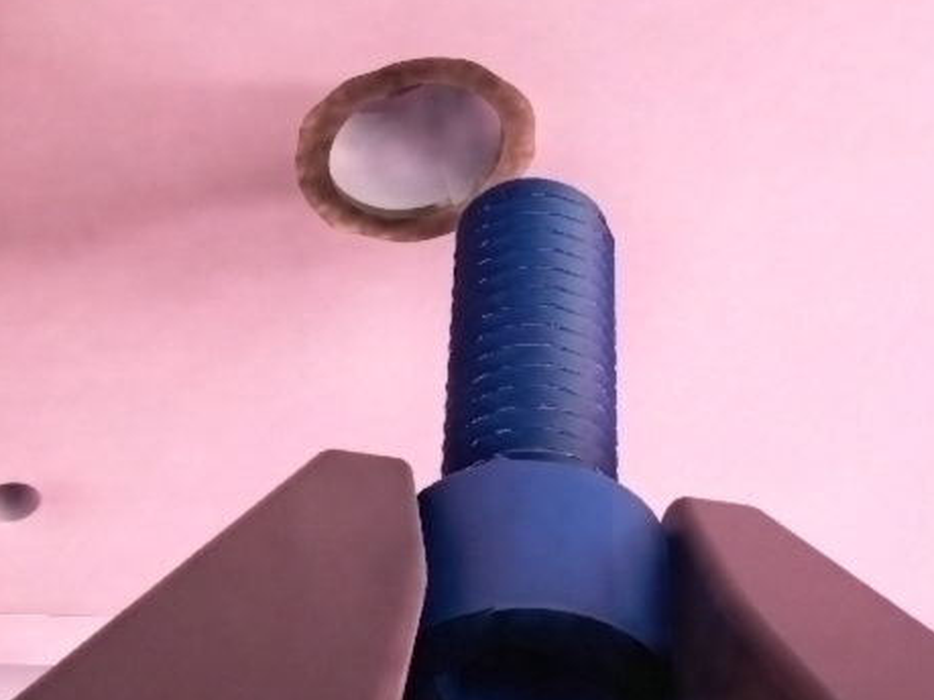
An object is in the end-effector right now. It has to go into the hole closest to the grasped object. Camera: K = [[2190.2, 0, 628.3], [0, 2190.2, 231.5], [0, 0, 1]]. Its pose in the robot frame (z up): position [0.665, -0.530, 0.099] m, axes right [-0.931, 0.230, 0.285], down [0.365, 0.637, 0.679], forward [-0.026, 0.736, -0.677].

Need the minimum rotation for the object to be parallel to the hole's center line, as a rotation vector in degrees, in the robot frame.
[-6, -15, 0]
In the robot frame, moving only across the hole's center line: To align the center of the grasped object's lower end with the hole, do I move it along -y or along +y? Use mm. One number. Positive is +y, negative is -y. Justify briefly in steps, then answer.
Move right ≈ -4.3 mm, along [-1.00, 0.05, 0.00]
Move to the far side ≈ -1.2 mm, along [0.05, 1.00, 0.00]
y: -4.3 × 0.05 + -1.2 × 1.0 = -1.4 mm
Final answer: -1.4
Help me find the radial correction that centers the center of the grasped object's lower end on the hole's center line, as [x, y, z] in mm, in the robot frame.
[4.2, -1.4, 0.0]
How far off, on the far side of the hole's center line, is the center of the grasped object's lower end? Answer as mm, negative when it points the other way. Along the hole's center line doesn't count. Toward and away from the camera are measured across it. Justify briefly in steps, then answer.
Leading end at [535, 236], hole at [417, 152]
Gap along the axis ≈ 7.4 mm
Pushed straight in, it lands at [499, 141]
Its miss has a component of 17.1 px to the far side
Scale that way ≈ 13.74 px/mm
Offset = 17.1 / 13.74 = 1.2 mm
Final answer: 1.2
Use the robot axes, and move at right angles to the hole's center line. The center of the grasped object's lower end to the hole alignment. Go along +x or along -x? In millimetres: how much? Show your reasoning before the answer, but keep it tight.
Move right ≈ -4.3 mm, along [-1.00, 0.05, 0.00]
Move to the far side ≈ -1.2 mm, along [0.05, 1.00, 0.00]
x: -4.3 × -1.0 + -1.2 × 0.05 = 4.2 mm
Final answer: +x, 4.2 mm
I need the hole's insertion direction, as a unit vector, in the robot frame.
[0.00, 0.00, -1.00]
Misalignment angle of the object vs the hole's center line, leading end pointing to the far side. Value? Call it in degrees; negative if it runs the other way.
5
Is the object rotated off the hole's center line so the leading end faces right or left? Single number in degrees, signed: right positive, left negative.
15
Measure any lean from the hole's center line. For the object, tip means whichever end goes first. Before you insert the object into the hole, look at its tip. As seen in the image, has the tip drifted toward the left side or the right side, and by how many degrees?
The right side, 15 degrees
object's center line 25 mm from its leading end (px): [525, 642]
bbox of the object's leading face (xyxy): [455, 177, 614, 293]
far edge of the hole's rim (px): [439, 211]
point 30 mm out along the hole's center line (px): [569, 607]
